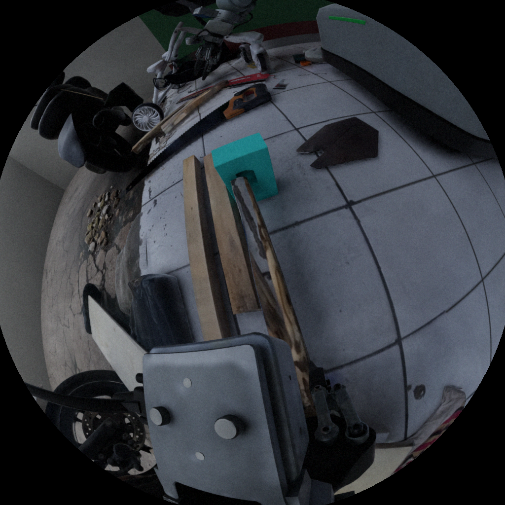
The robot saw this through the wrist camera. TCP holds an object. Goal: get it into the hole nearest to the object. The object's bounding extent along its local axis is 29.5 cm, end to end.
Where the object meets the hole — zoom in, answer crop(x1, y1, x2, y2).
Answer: crop(150, 130, 300, 280)
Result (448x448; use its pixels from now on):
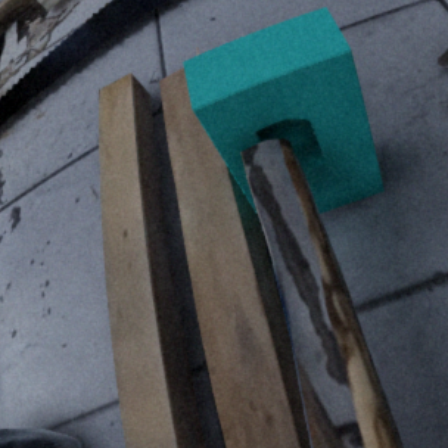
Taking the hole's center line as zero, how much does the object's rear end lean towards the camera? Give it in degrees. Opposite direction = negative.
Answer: -3
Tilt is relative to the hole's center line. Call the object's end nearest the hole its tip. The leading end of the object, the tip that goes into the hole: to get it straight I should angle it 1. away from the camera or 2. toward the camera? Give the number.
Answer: 1
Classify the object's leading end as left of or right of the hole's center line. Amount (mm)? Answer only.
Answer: Left, 9.4 mm
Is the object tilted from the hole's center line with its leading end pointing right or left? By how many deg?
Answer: 0°
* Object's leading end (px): (273, 164)
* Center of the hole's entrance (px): (291, 148)
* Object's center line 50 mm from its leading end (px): (304, 260)
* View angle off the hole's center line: 47°
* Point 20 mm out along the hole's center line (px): (302, 181)
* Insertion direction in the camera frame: [-0.25, -0.90, 0.35]
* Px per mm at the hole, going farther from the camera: 1.5
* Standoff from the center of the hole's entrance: 4.9 mm
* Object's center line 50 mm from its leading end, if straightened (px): (302, 257)
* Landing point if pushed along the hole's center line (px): (270, 156)
